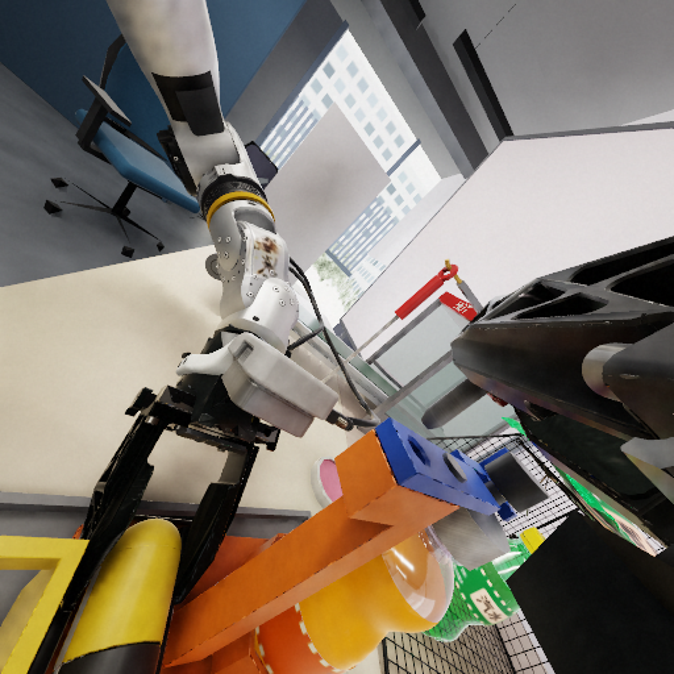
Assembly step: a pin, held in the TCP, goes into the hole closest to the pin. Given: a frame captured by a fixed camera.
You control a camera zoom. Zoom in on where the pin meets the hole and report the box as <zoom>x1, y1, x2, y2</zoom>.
<zoom>360, 350, 500, 490</zoom>
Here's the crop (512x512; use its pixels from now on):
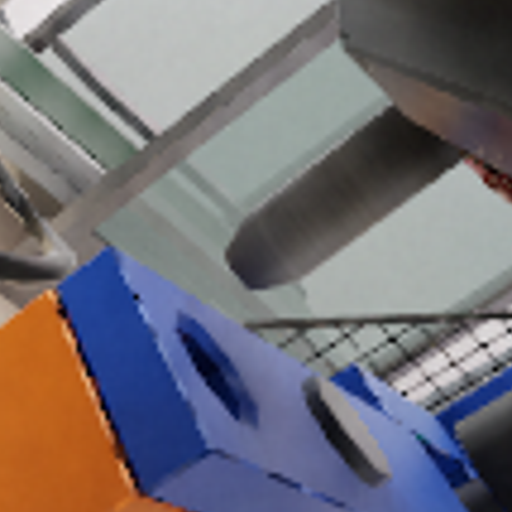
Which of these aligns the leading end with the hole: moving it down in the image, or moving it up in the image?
Down
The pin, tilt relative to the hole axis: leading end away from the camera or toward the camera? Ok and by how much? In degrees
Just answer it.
0°
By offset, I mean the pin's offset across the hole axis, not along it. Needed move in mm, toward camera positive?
6 mm
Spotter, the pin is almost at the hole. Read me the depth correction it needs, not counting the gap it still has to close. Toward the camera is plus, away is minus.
+6 mm
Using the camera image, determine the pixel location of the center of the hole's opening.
(216, 368)
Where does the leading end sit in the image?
(238, 273)
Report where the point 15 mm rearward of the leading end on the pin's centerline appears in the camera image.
(371, 172)
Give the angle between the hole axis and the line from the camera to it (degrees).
75
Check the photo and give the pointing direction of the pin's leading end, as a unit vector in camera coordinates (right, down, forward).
[-0.71, 0.67, 0.23]
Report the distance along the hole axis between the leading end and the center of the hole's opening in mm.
5 mm
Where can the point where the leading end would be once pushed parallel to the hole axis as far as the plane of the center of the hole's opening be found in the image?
(193, 305)
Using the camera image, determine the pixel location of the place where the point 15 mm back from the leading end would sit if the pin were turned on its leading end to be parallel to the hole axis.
(373, 175)
